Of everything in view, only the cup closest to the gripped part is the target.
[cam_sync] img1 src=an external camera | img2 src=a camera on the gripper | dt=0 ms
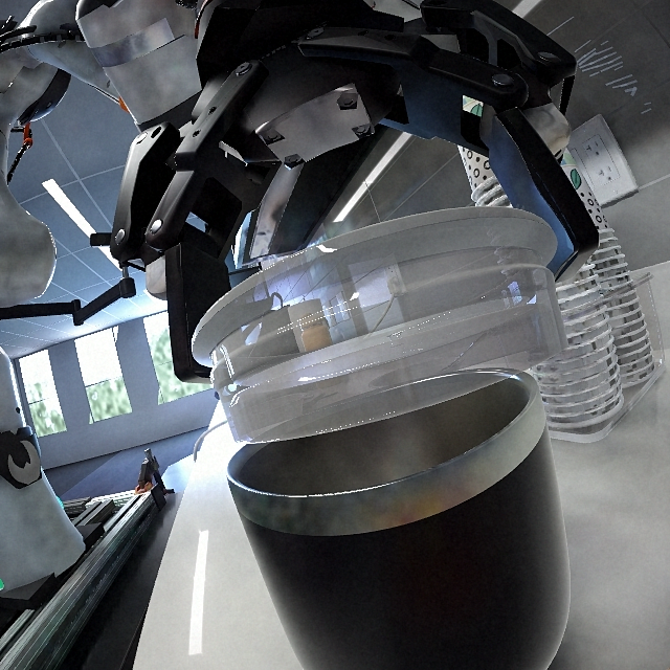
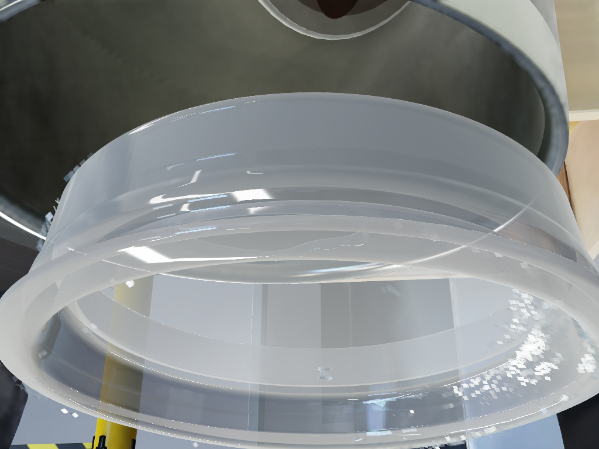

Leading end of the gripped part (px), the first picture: (399, 394)
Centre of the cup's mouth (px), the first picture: (378, 416)
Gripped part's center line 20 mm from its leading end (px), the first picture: (374, 306)
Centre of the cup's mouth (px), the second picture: (256, 193)
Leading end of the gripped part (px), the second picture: (309, 263)
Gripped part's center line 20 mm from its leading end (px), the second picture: (308, 400)
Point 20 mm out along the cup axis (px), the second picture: (250, 340)
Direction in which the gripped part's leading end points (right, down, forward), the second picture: [0.01, -0.85, 0.53]
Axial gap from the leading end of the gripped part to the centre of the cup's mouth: 6 mm
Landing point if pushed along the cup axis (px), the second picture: (309, 224)
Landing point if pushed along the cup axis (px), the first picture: (407, 421)
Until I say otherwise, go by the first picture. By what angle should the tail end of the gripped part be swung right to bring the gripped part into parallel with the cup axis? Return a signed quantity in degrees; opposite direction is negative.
-0.3
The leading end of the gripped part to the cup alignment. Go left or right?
Left
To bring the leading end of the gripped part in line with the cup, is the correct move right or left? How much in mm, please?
Left, 6 mm
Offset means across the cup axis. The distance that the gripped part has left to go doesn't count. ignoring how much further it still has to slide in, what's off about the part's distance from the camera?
it's too close
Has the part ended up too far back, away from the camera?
No
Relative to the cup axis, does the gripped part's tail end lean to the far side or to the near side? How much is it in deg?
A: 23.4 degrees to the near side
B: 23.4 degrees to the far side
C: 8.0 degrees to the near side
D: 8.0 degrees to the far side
D
